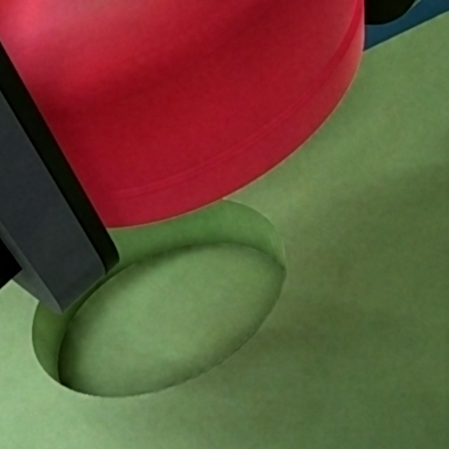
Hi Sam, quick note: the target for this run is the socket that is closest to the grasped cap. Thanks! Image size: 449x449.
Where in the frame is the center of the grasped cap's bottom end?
(164, 99)

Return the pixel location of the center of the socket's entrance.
(143, 293)

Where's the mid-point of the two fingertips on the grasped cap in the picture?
(161, 76)

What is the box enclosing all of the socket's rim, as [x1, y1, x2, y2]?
[31, 199, 285, 396]

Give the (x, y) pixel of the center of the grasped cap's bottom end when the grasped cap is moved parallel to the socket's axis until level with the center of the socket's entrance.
(234, 274)

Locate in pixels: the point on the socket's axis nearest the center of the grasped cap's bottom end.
(59, 142)

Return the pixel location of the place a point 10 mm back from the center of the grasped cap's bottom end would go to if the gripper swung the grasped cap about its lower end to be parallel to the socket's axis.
(127, 6)

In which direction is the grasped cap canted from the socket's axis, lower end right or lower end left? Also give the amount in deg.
Left, 4°

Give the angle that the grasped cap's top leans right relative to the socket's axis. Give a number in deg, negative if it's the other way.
4

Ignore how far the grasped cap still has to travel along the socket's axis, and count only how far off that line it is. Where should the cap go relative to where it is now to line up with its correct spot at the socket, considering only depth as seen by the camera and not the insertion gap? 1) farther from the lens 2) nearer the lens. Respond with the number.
1

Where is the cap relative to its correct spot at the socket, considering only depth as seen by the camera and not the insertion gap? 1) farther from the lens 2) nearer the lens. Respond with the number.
2

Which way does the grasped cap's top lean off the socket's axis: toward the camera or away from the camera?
Toward

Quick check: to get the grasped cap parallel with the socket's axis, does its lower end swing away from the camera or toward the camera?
Toward
